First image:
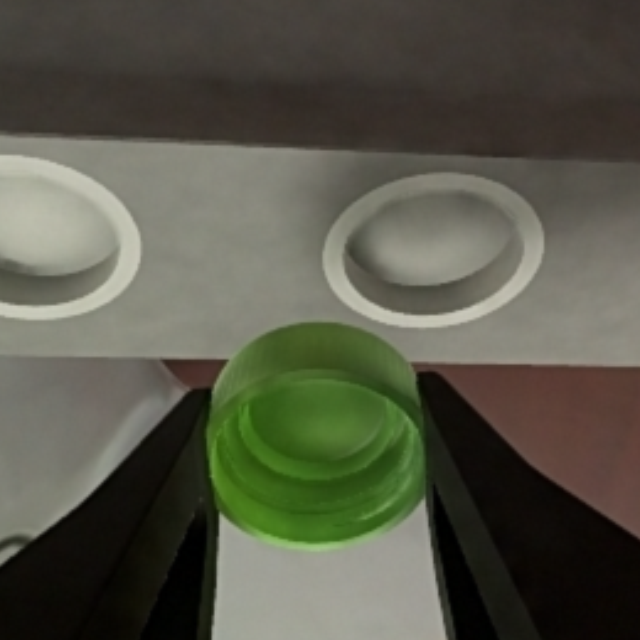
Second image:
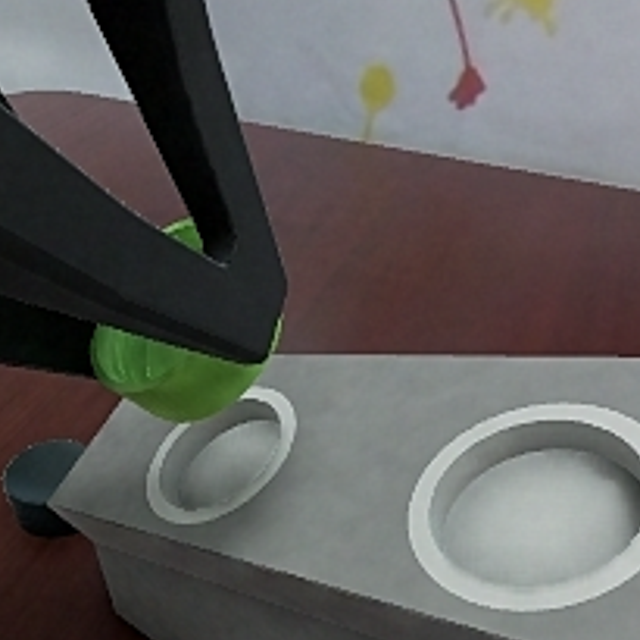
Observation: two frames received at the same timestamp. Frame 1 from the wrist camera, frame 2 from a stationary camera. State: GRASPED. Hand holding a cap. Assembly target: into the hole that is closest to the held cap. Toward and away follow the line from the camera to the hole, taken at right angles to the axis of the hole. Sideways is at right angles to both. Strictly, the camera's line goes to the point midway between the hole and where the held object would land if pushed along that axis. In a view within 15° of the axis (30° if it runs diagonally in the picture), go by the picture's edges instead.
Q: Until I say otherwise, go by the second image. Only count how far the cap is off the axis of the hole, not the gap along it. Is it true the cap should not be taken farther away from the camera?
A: No

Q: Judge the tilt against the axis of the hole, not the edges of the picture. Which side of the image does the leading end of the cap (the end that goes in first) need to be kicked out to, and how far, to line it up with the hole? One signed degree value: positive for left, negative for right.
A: 12°

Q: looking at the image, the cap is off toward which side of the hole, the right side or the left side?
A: the right side

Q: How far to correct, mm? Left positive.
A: 11.7 mm

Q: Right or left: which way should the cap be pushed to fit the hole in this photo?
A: It should be pushed to the left.

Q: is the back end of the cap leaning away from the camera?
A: no
